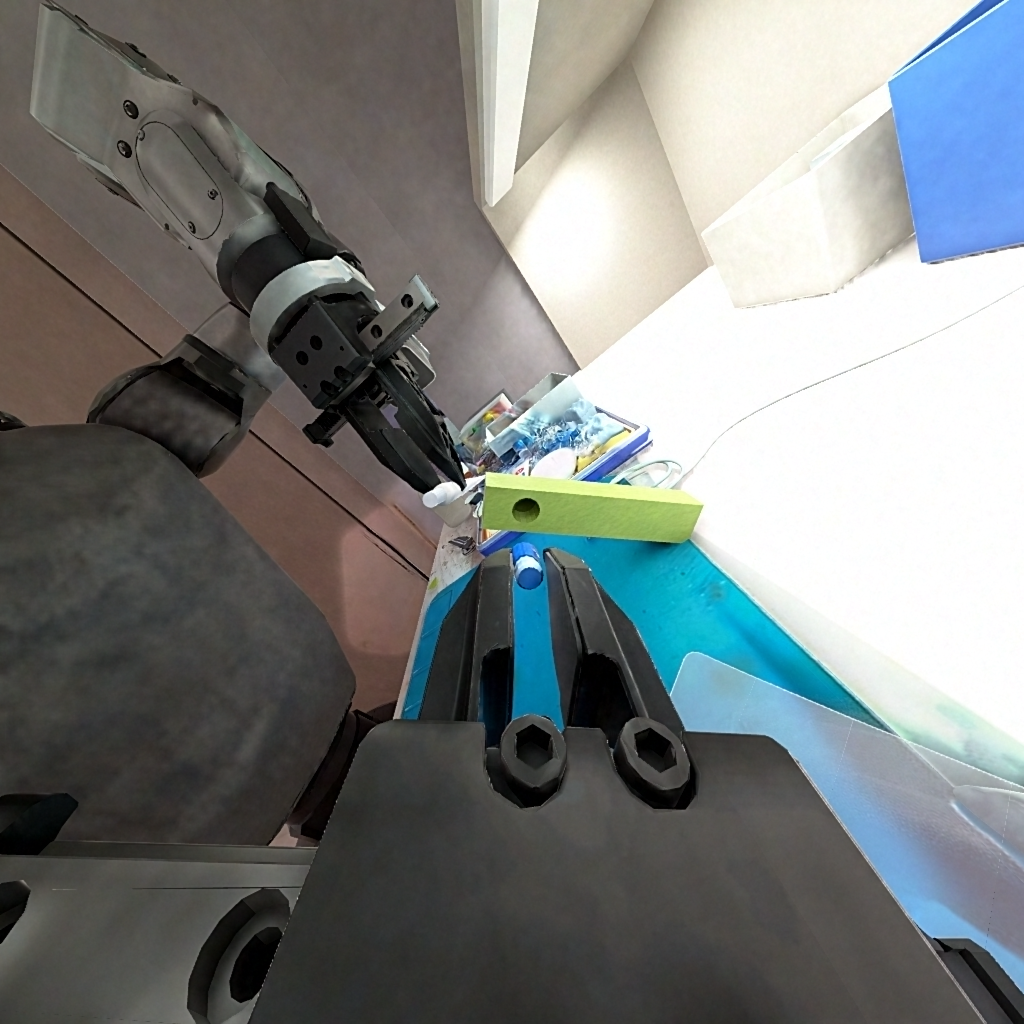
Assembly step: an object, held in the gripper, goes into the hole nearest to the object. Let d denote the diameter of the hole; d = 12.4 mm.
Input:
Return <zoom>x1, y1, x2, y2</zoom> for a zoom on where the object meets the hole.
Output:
<zoom>440, 470, 590, 620</zoom>
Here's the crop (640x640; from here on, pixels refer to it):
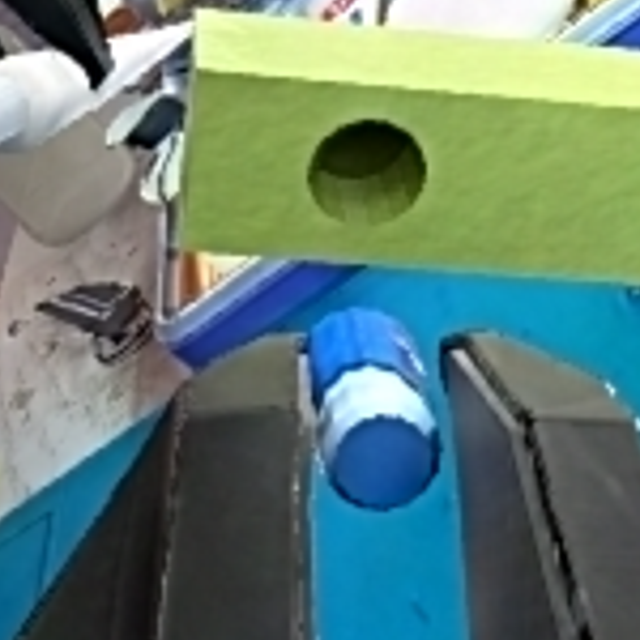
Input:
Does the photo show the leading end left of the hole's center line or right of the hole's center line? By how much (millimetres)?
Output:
left, 5.0 mm
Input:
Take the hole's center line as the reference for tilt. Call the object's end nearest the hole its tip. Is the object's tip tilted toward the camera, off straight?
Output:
No.
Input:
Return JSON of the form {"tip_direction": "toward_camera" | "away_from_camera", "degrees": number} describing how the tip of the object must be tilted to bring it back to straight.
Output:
{"tip_direction": "toward_camera", "degrees": 12.9}
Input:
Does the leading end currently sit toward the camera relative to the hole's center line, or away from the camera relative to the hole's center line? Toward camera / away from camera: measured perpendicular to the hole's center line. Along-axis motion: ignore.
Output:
away
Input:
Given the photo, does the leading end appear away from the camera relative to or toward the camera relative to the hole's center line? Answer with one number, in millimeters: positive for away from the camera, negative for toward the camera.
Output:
3.8
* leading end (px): (356, 365)
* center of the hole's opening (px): (367, 174)
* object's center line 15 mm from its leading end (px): (376, 437)
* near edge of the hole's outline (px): (355, 120)
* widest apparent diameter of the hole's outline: 121 px
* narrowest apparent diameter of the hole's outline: 106 px
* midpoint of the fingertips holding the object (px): (375, 355)
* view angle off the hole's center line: 27.2 deg
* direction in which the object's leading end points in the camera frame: [-0.07, -0.23, 0.97]
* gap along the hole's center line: 27.7 mm
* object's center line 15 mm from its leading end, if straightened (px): (377, 475)
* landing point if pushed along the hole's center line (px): (327, 216)
